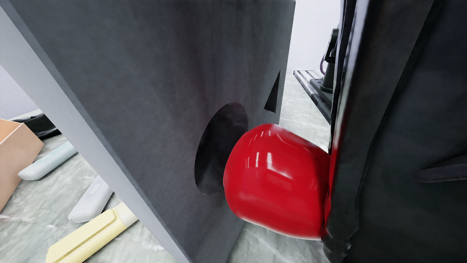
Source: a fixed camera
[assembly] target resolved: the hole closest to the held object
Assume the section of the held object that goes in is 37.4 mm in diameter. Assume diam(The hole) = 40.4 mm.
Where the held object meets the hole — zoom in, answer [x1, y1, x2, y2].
[140, 33, 370, 263]
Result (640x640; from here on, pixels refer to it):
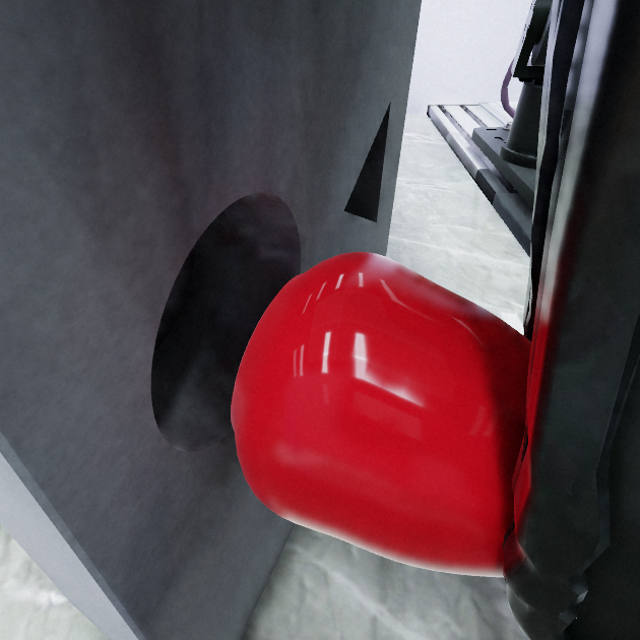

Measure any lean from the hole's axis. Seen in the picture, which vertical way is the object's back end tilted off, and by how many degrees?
Down, 4°

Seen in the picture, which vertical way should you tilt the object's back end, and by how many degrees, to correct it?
Up, 4°

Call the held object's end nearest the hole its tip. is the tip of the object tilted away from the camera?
no

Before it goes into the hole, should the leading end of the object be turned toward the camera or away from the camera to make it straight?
away

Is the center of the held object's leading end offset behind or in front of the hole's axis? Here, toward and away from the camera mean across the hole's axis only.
behind

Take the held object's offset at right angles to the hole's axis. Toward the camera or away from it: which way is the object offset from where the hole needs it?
Away
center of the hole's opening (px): (244, 322)
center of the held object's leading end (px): (267, 348)
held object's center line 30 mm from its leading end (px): (475, 444)
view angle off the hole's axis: 64°
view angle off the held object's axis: 72°
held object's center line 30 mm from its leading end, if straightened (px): (483, 429)
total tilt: 6°
